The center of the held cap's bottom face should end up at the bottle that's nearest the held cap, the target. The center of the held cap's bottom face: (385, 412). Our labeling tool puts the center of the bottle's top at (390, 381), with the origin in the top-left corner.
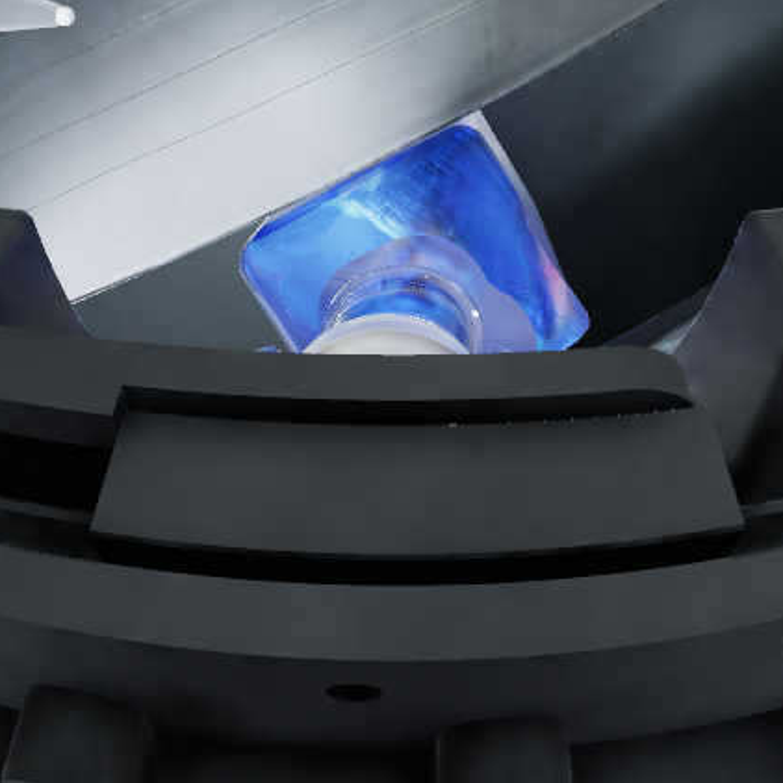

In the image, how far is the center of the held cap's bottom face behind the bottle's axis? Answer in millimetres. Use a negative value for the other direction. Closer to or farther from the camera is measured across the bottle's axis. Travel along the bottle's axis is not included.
0.2

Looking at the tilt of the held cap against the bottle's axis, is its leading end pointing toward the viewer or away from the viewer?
away

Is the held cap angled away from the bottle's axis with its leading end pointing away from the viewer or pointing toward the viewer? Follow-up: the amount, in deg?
17° away

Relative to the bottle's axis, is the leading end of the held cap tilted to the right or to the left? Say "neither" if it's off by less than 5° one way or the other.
neither

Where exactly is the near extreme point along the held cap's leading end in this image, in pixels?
(399, 314)

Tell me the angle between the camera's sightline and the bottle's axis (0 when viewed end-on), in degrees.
26

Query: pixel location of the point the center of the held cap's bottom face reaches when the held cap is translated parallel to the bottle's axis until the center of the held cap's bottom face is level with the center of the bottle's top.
(389, 382)
